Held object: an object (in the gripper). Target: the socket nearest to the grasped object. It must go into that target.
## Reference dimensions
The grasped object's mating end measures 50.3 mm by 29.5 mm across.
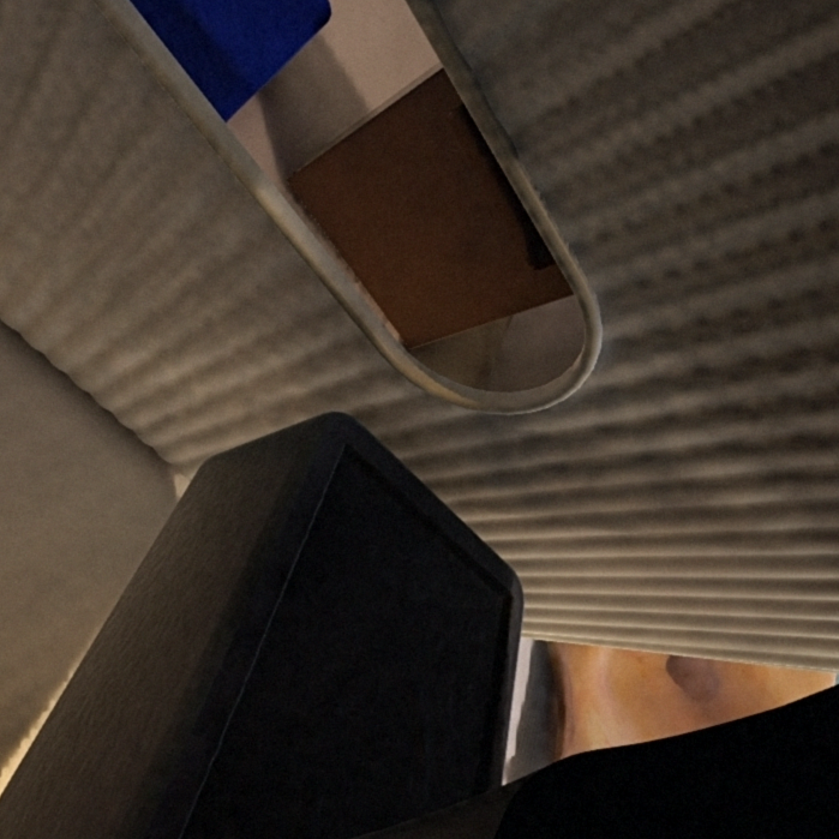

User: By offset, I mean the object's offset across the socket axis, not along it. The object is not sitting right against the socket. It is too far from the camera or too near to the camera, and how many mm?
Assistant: Too far from the camera, by 7 mm.
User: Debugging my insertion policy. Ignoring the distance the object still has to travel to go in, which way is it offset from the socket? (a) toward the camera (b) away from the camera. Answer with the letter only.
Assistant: b
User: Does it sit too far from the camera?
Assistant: Yes.
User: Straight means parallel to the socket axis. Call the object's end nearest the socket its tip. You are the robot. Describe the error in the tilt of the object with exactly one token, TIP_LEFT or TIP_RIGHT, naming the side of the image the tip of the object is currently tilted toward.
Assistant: TIP_LEFT
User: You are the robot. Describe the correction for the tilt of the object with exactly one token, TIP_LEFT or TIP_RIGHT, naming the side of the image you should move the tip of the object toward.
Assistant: TIP_RIGHT
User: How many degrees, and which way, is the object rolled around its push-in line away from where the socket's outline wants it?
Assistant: 2° counterclockwise.
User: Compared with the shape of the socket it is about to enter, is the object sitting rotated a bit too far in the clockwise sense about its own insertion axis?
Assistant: No
